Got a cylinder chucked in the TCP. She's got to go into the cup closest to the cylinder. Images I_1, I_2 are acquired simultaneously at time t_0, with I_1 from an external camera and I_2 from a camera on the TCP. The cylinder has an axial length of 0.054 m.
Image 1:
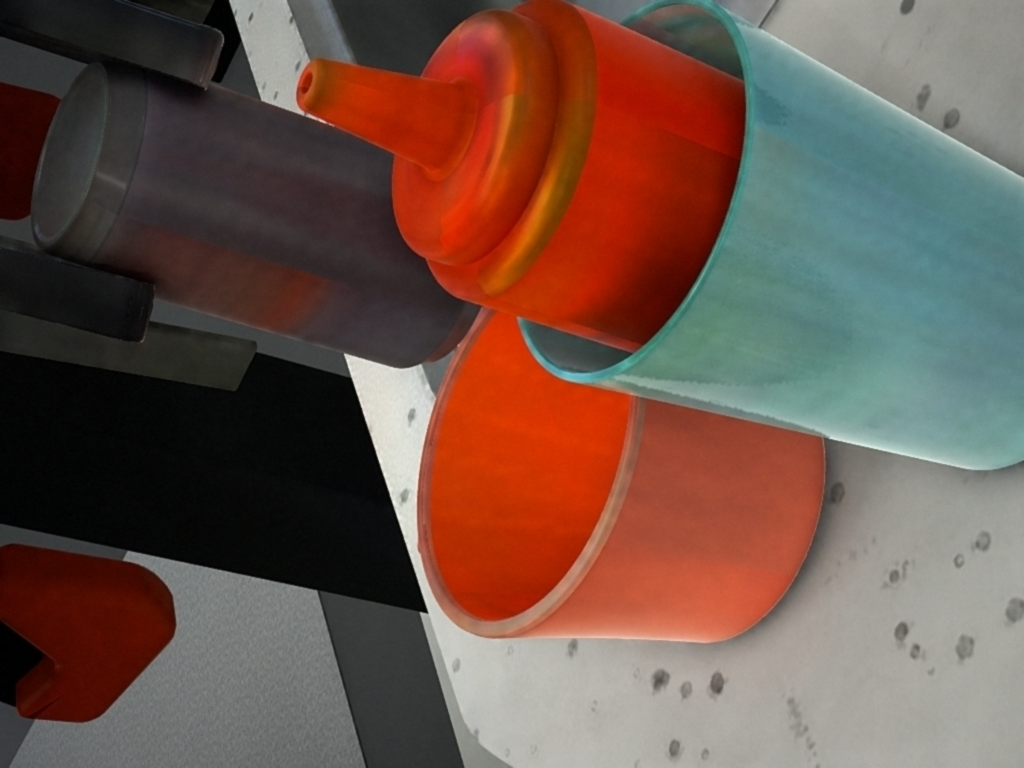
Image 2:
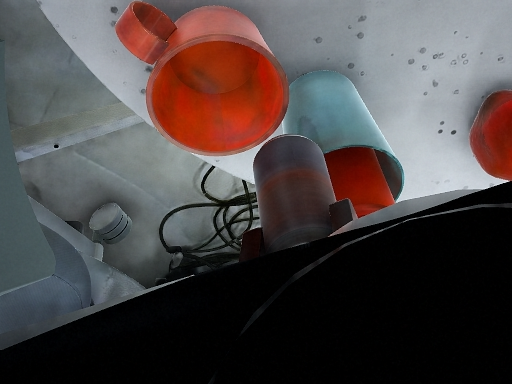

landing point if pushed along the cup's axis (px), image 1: [619, 332]
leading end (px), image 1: [447, 276]
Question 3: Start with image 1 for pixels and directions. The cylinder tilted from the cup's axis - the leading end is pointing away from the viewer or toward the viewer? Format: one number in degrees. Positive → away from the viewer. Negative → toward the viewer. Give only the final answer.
0
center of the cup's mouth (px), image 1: [518, 440]
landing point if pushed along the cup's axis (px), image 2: [277, 115]
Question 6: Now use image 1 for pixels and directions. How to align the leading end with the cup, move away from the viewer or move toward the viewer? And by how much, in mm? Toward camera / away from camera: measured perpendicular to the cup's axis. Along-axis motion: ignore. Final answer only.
away, 18 mm
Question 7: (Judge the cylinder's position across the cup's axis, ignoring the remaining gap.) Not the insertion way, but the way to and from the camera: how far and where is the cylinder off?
18 mm too close to the camera
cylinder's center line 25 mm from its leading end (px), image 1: [280, 222]
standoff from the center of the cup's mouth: 29 mm
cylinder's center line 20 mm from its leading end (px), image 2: [294, 193]
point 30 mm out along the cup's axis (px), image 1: [341, 390]
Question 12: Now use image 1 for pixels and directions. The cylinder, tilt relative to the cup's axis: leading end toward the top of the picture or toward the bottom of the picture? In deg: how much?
0°
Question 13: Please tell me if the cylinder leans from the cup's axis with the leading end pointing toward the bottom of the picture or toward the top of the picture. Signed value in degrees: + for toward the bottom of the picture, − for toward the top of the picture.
0
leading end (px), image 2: [287, 158]
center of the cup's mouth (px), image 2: [218, 101]
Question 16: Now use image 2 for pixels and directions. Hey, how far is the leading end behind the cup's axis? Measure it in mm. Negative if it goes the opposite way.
12
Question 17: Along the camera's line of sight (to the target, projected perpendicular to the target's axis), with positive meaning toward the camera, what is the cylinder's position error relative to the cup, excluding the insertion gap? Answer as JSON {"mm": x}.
{"mm": -12}
